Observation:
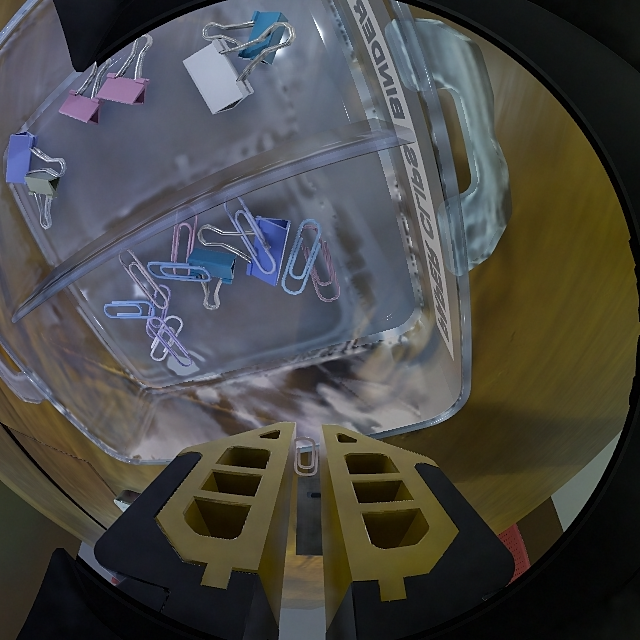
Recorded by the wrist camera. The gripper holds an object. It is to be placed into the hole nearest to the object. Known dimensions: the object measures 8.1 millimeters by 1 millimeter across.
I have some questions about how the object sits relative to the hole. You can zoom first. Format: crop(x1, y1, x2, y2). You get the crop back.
crop(270, 420, 370, 520)
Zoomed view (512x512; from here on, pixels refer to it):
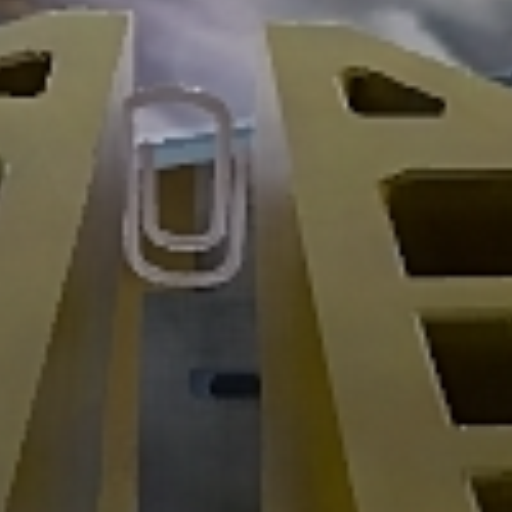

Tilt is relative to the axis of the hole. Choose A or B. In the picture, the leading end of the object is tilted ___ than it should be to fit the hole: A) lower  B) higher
A

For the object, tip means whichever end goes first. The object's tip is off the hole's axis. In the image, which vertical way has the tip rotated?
Down

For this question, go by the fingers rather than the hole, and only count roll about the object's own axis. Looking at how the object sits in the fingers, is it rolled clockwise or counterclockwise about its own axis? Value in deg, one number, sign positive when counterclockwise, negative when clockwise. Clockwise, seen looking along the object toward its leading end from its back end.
-2

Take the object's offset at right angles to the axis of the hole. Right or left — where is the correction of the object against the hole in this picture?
Right

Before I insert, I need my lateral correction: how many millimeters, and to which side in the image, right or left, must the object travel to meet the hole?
4.8 mm, right

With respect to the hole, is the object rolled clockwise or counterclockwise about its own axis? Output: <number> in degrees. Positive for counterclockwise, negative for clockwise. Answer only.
-1

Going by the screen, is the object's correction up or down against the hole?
The correction is down on the screen.

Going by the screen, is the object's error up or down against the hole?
The error is up on the screen.

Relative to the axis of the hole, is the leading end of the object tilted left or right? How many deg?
Left, 6°

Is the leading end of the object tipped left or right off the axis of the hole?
Left
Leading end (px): x=183, y=282
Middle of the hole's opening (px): x=251, y=383
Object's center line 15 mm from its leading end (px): x=184, y=194
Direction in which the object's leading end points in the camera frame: [-0.04, 0.78, 0.62]
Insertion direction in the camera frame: [0.06, 0.55, 0.83]
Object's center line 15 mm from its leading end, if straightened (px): x=157, y=263
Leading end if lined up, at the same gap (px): x=249, y=382
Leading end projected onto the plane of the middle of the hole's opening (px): x=186, y=285
